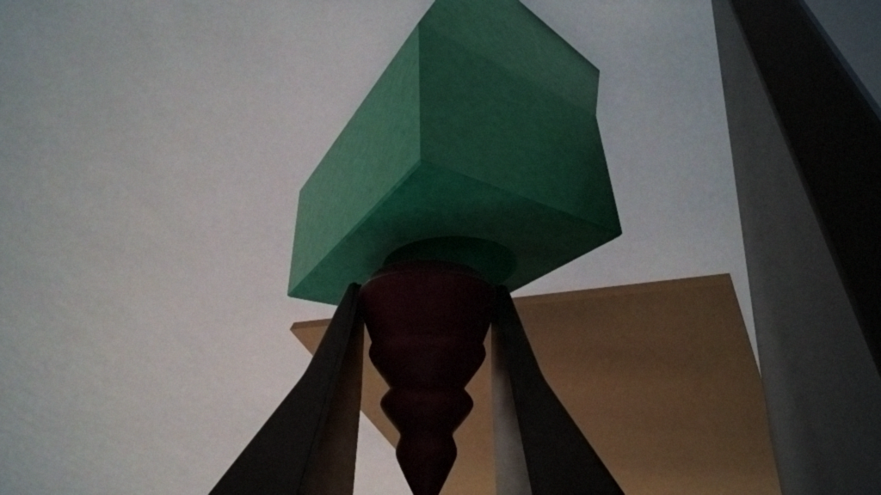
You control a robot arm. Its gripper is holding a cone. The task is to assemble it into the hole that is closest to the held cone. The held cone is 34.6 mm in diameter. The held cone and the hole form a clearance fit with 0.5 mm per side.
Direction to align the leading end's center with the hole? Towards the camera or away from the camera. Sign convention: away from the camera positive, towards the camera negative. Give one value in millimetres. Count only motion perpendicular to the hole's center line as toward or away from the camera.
4
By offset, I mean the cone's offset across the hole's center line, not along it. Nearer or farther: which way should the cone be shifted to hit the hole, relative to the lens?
Farther
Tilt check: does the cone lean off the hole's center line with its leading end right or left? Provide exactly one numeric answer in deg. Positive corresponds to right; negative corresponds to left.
2
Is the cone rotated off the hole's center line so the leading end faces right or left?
right
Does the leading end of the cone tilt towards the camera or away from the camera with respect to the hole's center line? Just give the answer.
towards
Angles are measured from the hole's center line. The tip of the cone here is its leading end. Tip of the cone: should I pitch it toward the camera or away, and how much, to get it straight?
Away, 4°
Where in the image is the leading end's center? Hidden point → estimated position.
(428, 276)
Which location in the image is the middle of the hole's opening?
(450, 268)
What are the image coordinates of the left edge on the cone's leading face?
(370, 277)
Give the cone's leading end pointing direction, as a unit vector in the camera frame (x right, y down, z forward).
[0.00, -0.91, 0.40]
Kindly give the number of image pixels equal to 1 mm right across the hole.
3.8
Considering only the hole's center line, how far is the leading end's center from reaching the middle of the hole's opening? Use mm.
4 mm
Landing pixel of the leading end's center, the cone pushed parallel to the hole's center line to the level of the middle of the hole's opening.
(428, 262)
